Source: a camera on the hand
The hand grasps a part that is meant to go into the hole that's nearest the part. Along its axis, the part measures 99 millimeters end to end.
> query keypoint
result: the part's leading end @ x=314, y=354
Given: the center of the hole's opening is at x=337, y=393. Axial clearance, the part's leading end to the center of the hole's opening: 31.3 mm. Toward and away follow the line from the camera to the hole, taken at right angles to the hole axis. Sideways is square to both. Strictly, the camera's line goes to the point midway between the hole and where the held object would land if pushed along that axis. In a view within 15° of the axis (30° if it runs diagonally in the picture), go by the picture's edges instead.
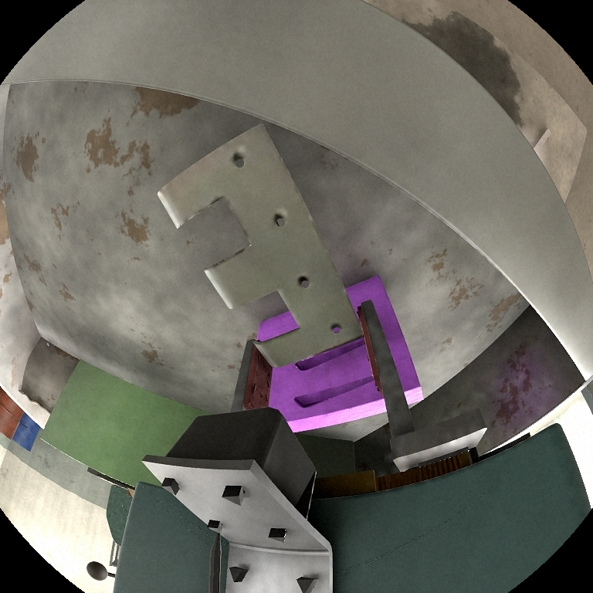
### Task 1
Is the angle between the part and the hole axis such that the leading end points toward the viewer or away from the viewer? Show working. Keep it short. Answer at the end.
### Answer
Leading end at x=314, y=354
50 mm back along its center line: x=263, y=267
If it were straight, that would be at x=256, y=278
The difference has a component of 6.3 px away from the viewer
At about 1.01 px/mm, that's 6.3 / 1.01 = 6.2 mm
Its rear end leans asin(6.2 / 50) = 7° that way, so its leading end points toward the viewer
Final answer: toward
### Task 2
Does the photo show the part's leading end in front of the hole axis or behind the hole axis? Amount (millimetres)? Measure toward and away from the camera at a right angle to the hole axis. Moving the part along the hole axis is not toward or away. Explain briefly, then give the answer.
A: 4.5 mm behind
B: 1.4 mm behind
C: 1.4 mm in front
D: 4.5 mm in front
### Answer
Leading end at x=314, y=354, hole at x=337, y=393
Gap along the axis ≈ 31.3 mm
Pushed straight in, it lands at x=338, y=383
Its miss has a component of 6.4 px away from the viewer
Scale that way ≈ 1.41 px/mm
Offset = 6.4 / 1.41 = 4.5 mm
Final answer: A
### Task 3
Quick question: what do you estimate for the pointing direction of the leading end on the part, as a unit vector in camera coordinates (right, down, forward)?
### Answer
[0.44, 0.80, 0.41]
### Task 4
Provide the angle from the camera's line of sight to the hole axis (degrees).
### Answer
35°
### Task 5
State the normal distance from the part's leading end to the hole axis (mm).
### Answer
5.9 mm
